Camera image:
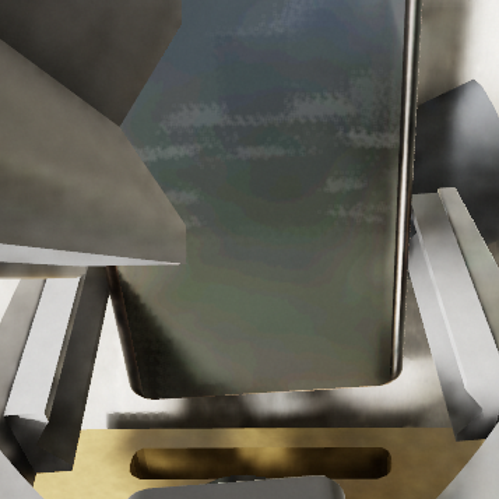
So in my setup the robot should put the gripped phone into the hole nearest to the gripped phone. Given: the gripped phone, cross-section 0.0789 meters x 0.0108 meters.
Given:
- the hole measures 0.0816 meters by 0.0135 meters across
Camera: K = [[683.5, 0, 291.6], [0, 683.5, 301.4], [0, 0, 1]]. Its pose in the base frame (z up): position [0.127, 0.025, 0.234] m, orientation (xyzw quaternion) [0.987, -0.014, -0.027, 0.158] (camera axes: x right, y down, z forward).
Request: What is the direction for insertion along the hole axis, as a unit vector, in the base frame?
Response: [0.00, -0.97, -0.23]
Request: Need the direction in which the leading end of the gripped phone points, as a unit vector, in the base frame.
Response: [0.00, -0.97, -0.25]
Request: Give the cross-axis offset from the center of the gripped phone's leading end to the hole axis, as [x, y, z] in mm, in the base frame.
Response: [-4.1, -0.7, 3.1]
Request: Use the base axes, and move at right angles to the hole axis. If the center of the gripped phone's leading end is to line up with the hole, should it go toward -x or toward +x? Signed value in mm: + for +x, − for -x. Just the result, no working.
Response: -4.1
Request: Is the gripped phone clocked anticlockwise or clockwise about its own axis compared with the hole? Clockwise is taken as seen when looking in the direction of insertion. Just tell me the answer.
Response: Anticlockwise
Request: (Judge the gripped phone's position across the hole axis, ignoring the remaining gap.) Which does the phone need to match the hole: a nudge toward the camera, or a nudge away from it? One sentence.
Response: It needs a nudge toward the camera.
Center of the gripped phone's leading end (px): [267, 384]
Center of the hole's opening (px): [259, 463]
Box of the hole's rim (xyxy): [129, 447, 391, 479]
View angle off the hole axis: 45 degrees
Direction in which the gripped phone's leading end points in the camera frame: [0.04, 0.84, 0.53]
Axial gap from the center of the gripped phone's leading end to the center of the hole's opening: 28.4 mm
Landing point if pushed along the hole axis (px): [273, 455]
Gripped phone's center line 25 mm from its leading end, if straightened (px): [261, 312]
